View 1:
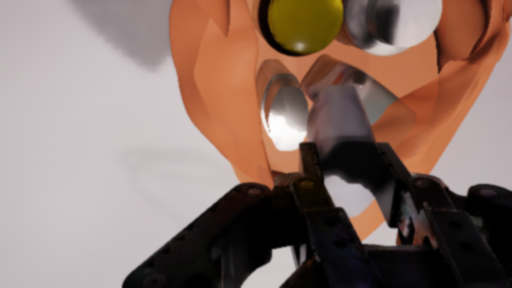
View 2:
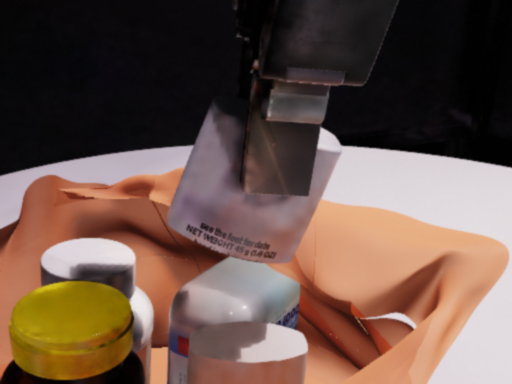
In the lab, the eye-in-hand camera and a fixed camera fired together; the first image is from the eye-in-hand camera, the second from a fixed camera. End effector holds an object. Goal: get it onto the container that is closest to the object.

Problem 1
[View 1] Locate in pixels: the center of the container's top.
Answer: (289, 119)
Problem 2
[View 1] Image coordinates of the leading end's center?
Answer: (334, 123)
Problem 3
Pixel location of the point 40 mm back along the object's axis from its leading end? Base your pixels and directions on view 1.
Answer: (346, 175)
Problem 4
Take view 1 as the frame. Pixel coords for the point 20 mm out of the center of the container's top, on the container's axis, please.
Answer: (294, 130)
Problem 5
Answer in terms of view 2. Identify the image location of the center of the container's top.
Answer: (248, 340)
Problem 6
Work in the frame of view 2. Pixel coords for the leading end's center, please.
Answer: (230, 234)
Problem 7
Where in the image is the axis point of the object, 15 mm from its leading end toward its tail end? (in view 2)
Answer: (245, 198)
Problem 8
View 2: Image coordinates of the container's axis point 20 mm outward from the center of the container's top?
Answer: (252, 289)
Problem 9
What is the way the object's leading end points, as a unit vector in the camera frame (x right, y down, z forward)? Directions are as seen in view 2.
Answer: [-0.37, 0.84, 0.39]
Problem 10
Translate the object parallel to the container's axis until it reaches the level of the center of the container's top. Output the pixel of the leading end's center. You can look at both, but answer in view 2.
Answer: (225, 310)
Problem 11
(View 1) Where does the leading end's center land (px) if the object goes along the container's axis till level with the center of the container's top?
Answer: (321, 108)
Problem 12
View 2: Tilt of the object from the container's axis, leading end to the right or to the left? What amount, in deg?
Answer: Left, 17°
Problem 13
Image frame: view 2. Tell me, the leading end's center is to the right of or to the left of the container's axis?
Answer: Left
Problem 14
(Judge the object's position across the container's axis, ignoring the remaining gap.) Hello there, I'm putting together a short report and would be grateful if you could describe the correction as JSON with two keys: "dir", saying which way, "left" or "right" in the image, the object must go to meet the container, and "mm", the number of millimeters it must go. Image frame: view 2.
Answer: {"dir": "right", "mm": 9.1}
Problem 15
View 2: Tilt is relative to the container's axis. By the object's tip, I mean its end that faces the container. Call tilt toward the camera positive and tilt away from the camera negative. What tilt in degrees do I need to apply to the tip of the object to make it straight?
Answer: +4°
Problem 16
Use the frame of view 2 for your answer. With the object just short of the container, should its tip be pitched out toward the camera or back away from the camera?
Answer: Out toward the camera
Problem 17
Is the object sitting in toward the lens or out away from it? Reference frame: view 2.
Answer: out
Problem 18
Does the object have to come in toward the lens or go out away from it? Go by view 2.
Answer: in
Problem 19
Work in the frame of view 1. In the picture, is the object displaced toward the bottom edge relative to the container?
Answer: No
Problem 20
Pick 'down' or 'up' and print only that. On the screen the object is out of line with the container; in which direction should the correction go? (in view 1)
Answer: down
